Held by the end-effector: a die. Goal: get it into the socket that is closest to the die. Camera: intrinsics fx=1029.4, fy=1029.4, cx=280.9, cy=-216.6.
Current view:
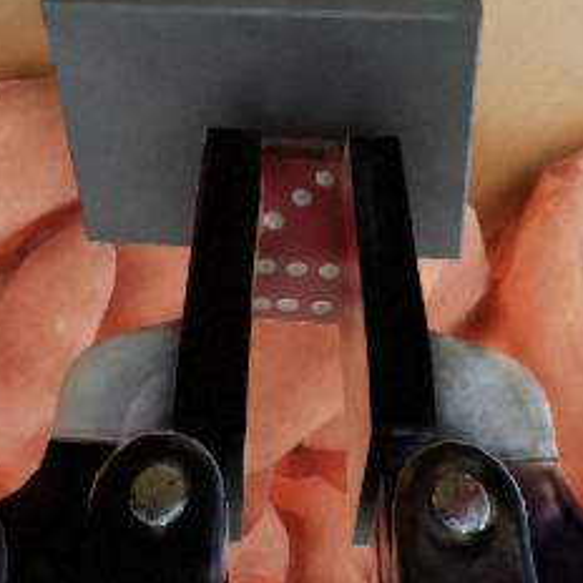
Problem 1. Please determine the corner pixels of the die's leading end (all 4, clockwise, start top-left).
[245, 151], [352, 160], [336, 231], [234, 223]
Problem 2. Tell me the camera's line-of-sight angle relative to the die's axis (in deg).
51°
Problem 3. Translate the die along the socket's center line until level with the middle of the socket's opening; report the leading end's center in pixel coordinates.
[292, 186]
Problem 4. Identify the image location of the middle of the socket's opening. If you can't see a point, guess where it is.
[273, 183]
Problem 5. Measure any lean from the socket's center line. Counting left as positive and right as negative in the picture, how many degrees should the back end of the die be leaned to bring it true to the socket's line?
4°
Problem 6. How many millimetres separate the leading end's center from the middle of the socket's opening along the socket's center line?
1 mm
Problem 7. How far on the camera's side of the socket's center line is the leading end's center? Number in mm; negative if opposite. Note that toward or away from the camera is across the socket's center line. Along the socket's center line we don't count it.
0
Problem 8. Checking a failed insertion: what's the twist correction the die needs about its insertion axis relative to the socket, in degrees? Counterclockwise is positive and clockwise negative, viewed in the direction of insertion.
9°
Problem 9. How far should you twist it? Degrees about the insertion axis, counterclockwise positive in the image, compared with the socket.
+9
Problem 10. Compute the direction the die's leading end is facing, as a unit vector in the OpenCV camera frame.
[0.00, -0.49, 0.87]
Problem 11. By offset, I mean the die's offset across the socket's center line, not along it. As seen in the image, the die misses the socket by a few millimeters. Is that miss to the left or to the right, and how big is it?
To the right, 3 mm
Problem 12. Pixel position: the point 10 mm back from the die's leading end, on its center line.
[293, 258]
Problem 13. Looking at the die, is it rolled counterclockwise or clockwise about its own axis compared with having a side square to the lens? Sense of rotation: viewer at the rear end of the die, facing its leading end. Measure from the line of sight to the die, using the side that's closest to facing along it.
clockwise
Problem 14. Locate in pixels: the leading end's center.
[292, 192]
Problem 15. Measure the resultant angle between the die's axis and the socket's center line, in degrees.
5°
